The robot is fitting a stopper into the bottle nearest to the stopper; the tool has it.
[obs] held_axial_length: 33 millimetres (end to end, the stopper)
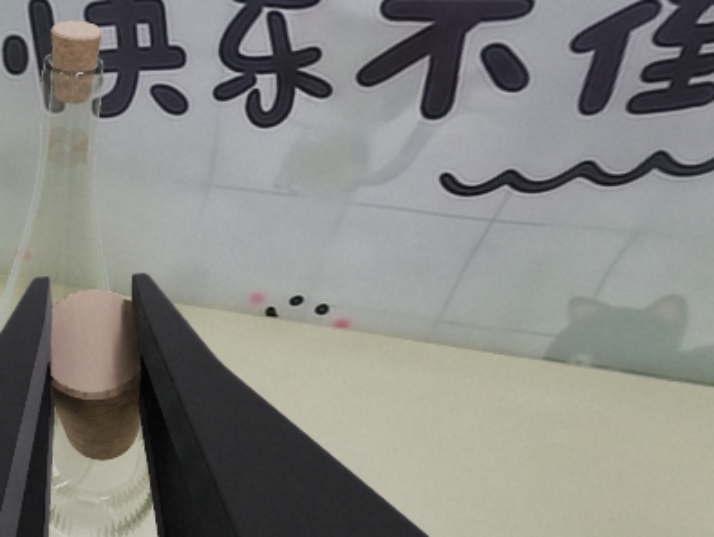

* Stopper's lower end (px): x=101, y=422
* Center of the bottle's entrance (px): x=97, y=438
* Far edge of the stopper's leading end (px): x=106, y=386
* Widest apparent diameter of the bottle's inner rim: 100 px
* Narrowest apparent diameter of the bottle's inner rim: 91 px
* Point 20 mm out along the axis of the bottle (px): x=105, y=382
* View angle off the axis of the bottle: 31 deg
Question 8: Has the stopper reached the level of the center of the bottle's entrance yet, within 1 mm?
No
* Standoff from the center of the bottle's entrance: 5.5 mm
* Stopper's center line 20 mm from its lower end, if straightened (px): x=110, y=364
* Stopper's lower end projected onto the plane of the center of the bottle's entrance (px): x=99, y=436
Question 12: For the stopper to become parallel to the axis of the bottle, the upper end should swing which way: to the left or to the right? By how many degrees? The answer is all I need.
7 deg right
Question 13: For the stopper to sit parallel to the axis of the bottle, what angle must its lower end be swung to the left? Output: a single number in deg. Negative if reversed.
7
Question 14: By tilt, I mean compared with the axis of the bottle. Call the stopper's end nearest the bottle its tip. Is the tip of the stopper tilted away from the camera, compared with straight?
Yes
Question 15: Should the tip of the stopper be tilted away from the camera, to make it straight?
No
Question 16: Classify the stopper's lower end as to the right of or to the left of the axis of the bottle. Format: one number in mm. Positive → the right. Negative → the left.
0.5
